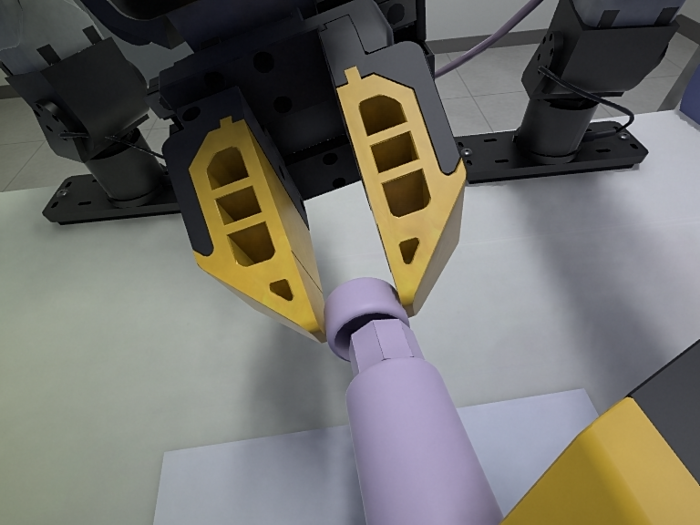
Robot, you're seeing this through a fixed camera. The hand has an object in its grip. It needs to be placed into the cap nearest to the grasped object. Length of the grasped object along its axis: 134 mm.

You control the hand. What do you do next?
Shift the object 2.3 mm left. Then slide it straight in.
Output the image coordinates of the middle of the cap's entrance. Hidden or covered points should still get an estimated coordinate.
(370, 339)
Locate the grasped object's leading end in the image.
(380, 342)
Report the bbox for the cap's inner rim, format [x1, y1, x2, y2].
[334, 312, 405, 362]
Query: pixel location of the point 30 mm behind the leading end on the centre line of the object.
(419, 468)
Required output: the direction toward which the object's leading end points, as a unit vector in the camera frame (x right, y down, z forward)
[-0.17, -0.58, 0.79]
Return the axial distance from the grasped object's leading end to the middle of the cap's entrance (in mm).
1.4 mm
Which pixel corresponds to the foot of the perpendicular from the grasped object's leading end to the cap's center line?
(371, 343)
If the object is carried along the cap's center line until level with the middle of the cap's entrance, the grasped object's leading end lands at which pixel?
(379, 337)
